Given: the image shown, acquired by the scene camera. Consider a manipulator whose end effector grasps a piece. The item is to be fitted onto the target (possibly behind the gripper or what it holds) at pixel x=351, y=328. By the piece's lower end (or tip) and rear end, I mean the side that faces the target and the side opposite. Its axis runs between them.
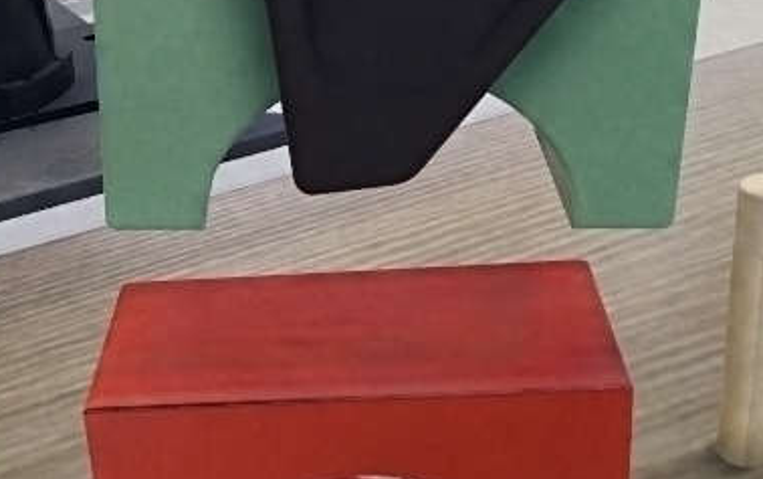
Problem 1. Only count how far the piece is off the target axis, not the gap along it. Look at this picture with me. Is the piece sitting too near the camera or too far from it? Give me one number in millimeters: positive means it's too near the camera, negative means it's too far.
-7.5 mm

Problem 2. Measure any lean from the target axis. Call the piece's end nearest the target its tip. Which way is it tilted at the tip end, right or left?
left

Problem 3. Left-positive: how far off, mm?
-4.3 mm
